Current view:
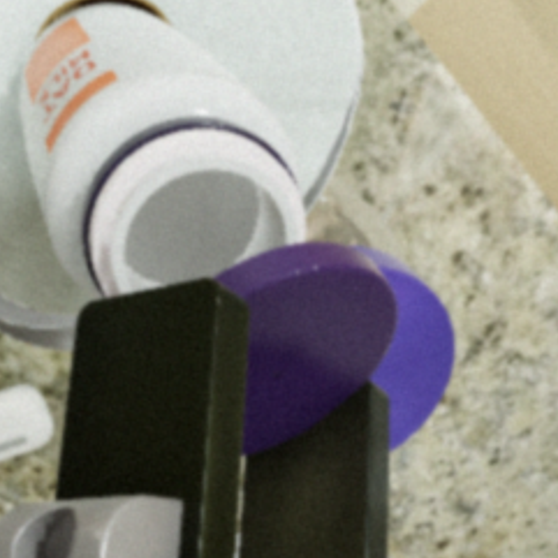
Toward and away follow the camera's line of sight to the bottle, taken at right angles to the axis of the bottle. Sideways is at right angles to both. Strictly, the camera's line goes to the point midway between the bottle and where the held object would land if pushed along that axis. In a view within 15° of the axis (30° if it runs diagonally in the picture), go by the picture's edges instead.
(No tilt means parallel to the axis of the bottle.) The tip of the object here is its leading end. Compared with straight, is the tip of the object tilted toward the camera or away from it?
The tip is tilted 22° toward the camera.
